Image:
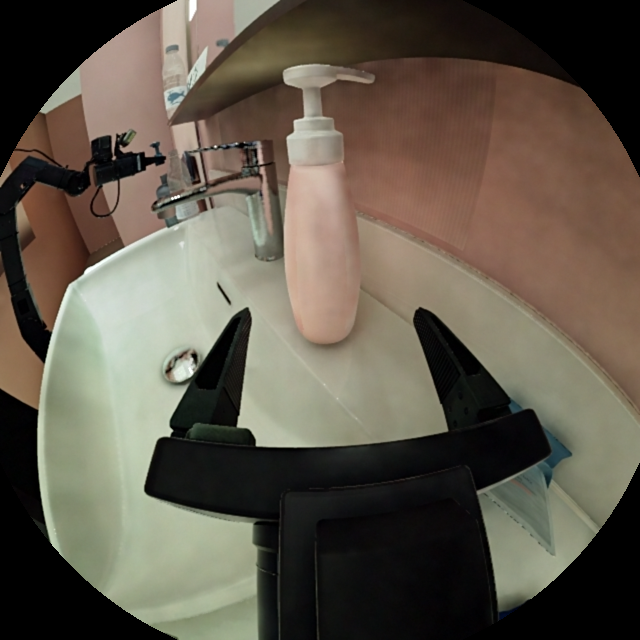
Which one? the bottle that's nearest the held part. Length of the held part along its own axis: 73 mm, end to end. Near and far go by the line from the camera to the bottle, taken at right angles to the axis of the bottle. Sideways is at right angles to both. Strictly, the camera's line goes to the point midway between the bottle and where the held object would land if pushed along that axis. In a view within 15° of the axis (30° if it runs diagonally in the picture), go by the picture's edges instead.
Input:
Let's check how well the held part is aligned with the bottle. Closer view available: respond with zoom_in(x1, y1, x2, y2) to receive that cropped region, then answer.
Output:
zoom_in(120, 110, 220, 210)
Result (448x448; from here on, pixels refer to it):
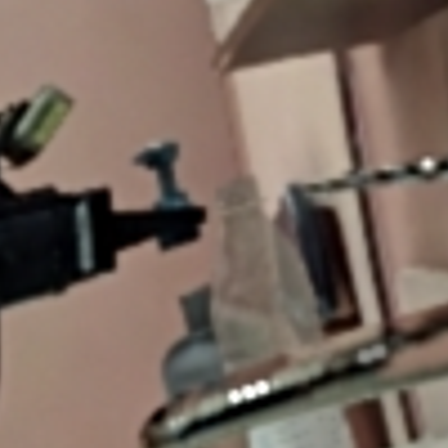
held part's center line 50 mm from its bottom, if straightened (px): (165, 175)
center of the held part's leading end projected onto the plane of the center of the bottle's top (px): (192, 291)
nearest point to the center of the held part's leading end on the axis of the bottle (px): (183, 244)
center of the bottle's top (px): (194, 290)
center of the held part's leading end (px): (181, 245)

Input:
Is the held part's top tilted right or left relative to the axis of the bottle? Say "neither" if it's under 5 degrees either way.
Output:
neither

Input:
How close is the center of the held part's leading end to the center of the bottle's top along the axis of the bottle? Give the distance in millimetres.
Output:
Hard to tell at this size: about 0 to 66 mm. A closer look would settle it.
